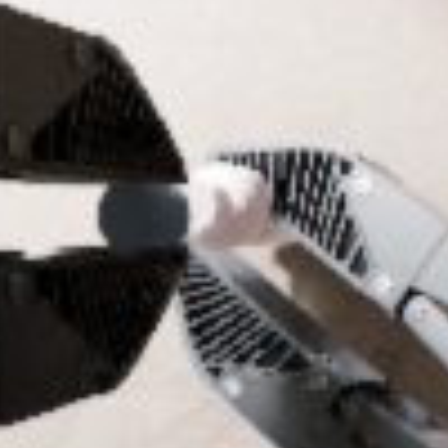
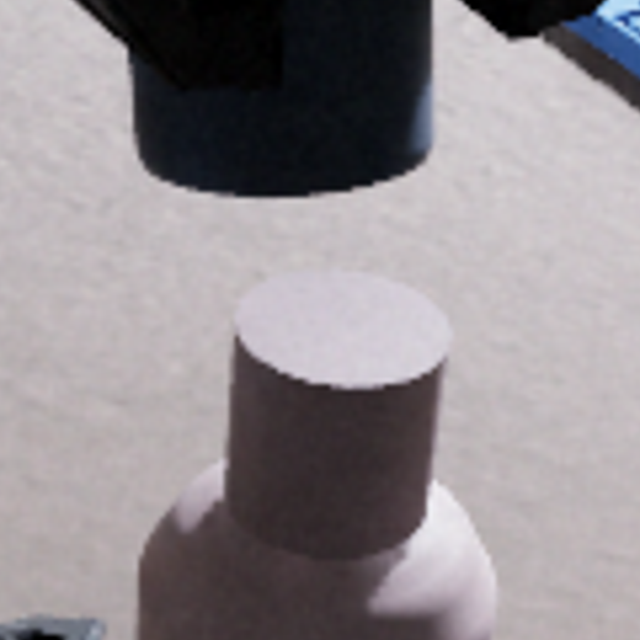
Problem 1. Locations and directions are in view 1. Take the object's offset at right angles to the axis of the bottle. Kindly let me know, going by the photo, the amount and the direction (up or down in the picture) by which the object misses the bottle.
Down, 2.4 mm

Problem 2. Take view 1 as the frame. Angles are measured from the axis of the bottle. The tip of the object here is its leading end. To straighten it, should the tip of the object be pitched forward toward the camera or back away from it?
The tip should be pitched back away from the camera.

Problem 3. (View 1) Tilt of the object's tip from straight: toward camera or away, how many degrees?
Toward, 14°

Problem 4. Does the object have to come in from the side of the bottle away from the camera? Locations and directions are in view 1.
Yes

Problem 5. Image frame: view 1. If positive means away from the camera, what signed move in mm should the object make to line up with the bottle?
-3.2 mm

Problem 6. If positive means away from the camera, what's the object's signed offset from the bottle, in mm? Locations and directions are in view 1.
+3.2 mm
